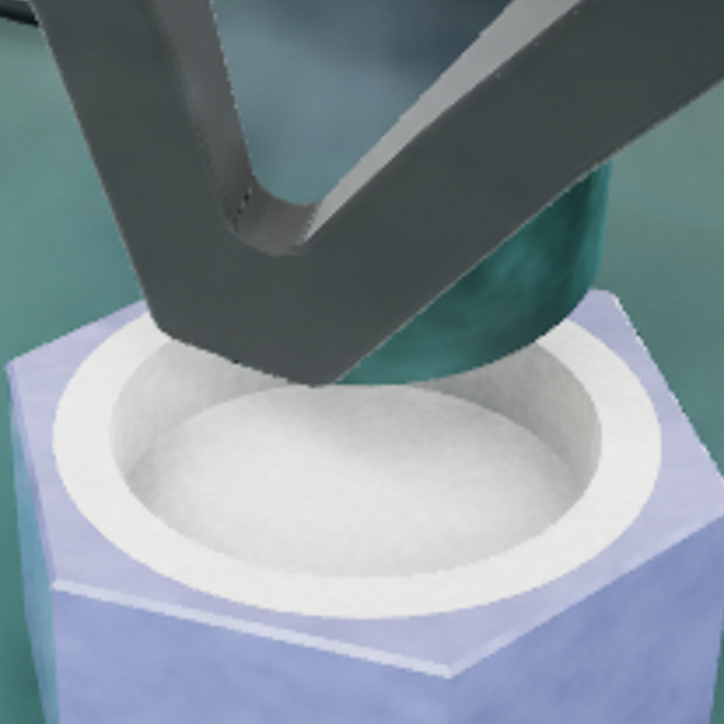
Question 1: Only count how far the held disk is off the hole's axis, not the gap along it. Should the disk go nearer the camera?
Yes
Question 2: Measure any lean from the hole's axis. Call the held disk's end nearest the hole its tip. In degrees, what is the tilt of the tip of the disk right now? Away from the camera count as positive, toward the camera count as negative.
+7°
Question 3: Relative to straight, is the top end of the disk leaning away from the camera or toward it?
It leans 7 degrees toward the camera.
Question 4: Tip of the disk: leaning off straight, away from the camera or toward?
Away
